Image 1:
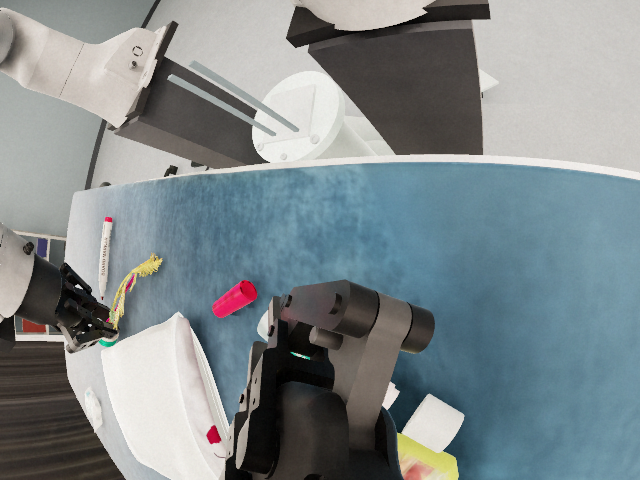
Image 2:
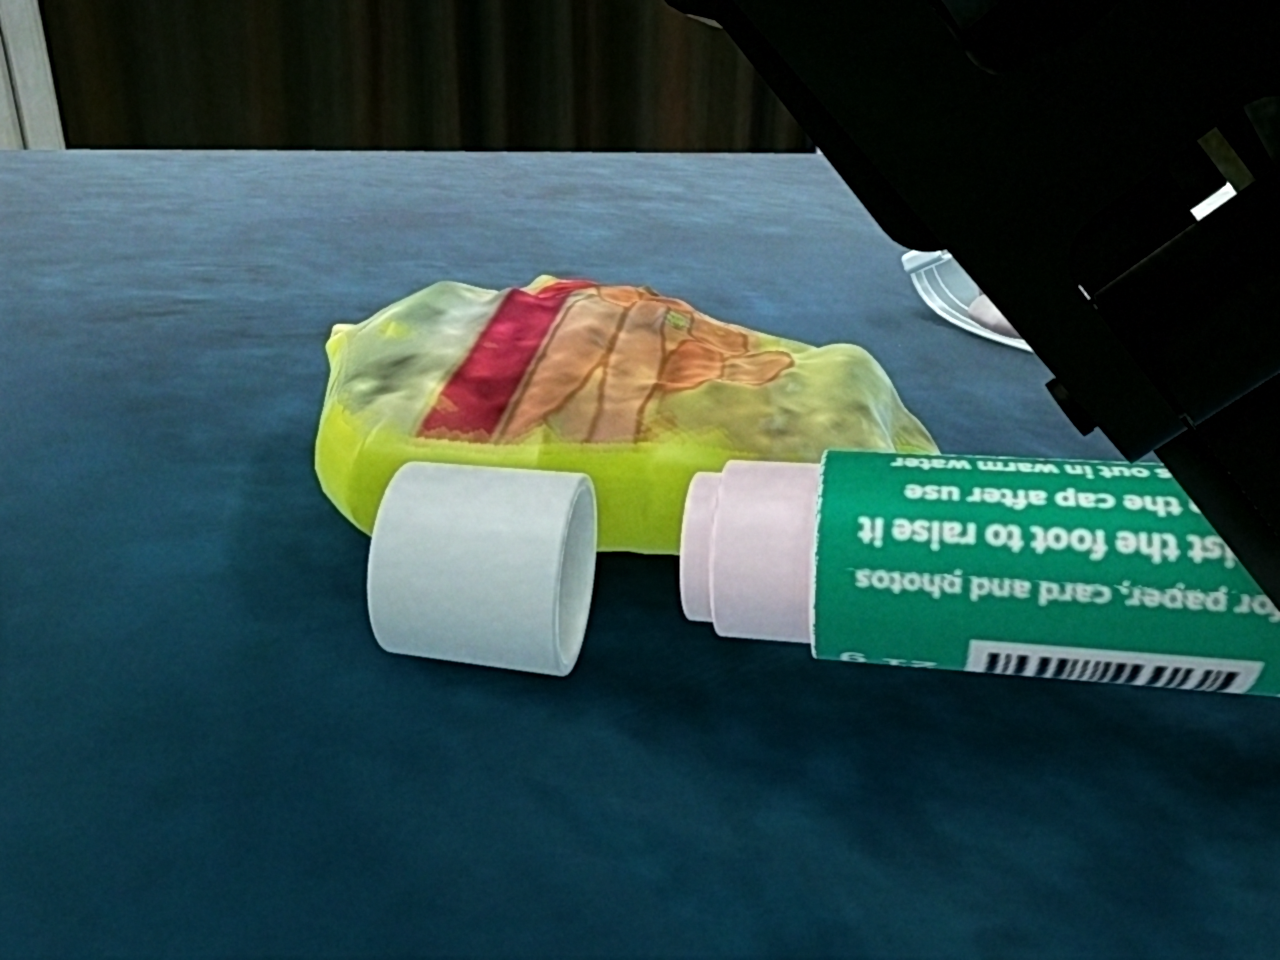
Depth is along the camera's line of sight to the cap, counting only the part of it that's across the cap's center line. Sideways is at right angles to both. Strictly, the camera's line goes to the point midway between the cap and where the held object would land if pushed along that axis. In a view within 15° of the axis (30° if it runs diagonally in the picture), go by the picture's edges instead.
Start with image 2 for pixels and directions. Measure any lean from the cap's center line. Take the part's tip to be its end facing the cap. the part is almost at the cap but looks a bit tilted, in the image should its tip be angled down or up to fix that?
its tip should be angled up.
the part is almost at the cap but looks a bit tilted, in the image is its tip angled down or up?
its tip is angled down.
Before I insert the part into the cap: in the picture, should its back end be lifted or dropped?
Dropped
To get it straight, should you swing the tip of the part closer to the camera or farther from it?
closer
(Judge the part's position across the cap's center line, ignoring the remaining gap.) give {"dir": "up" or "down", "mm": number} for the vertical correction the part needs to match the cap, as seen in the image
{"dir": "down", "mm": 5.2}
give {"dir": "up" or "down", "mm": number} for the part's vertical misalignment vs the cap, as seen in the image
{"dir": "up", "mm": 5.2}
